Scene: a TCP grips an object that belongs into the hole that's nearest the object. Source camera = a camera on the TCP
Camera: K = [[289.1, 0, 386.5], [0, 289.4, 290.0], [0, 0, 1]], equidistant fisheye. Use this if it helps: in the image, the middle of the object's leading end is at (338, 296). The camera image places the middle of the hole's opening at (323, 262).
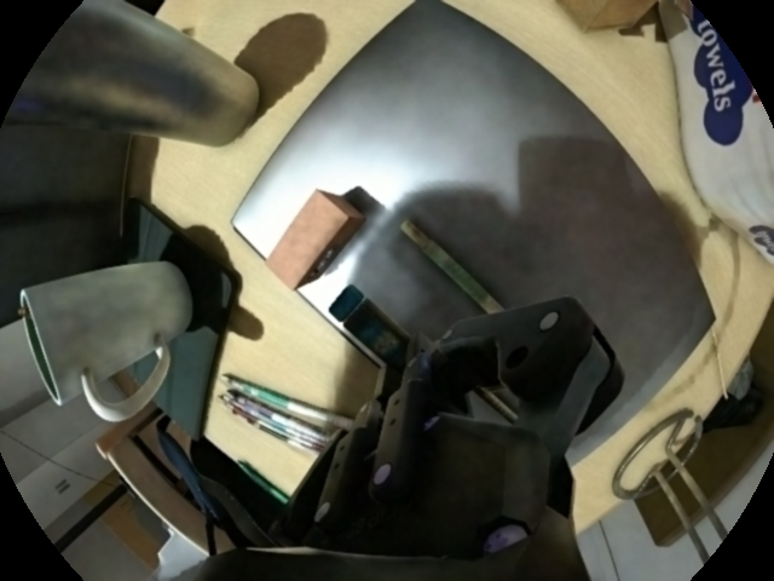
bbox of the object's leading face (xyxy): [325, 281, 351, 311]
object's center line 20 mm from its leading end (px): (366, 322)
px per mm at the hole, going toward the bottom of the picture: 1.8
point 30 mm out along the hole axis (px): (362, 297)
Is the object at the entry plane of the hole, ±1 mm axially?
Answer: no
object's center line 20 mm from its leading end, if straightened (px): (366, 322)
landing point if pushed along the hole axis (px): (310, 270)
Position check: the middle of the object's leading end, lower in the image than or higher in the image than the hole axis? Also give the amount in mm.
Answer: 8.3 mm lower
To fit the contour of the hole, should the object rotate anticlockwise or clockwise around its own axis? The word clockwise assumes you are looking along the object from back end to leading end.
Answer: clockwise
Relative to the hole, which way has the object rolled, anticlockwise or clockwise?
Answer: anticlockwise
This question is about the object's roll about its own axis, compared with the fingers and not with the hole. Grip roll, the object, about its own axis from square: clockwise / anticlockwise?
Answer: anticlockwise
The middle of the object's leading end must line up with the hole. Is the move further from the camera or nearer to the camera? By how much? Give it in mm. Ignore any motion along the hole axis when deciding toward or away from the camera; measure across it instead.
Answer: Hard to tell from this view: probably between 1.0 mm further and 15.0 mm further. I'd look again from closer, or from another side.
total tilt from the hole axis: 1°
